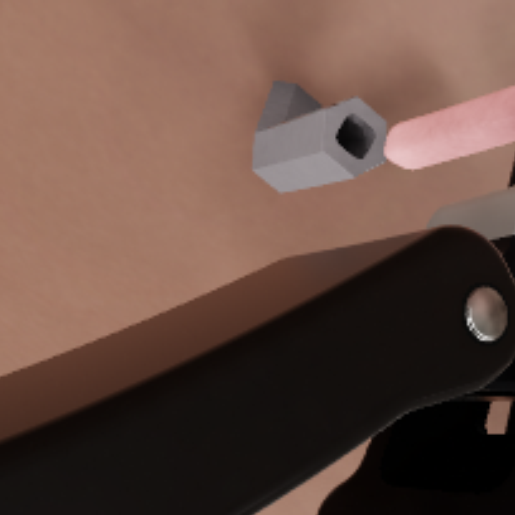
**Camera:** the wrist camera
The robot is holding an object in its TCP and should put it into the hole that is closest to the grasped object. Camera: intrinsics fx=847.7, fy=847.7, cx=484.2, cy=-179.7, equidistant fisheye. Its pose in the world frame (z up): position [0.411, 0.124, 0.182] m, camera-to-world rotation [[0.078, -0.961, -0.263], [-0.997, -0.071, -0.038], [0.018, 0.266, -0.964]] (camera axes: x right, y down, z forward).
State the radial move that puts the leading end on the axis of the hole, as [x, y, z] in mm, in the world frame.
[2.8, -1.7, -5.6]
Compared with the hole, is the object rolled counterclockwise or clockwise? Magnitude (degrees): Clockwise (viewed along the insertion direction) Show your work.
Across its leading end, its midline runs from (391, 165) to (401, 133)
Matched to the hole, that would run from (389, 163) to (403, 135)
So it's rolled about 10° counterclockwise
So: 10° counterclockwise
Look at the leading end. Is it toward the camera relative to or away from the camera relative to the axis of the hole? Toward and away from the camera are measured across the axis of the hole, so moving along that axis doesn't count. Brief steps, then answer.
Leading end at (396, 149), hole at (356, 136)
Gap along the axis ≈ 18.6 mm
Pushed straight in, it lands at (344, 162)
Its miss has a component of 18.6 px toward the camera
Scale that way ≈ 4.09 px/mm
Offset = 18.6 / 4.09 = 4.5 mm
So: toward
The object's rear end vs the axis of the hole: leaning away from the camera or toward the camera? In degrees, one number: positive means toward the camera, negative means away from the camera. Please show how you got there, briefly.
If it were straight, the object would be seen about 36° from end-on
It's seen about 41° from end-on
Its rear end leans 41 - 36 = 5° away from the camera, so its leading end points toward the camera
So: -5
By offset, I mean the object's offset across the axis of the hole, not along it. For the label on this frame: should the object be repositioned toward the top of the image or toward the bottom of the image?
Top
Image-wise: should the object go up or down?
Up
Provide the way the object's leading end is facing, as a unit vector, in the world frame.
[-0.63, 0.65, -0.43]
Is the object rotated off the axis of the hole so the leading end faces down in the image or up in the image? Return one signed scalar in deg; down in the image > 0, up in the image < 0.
1
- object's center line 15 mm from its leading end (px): (451, 133)
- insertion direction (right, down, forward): [-0.64, 0.44, 0.63]
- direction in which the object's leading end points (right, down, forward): [-0.70, 0.45, 0.55]
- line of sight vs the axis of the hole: 33°
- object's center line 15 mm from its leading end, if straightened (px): (445, 136)
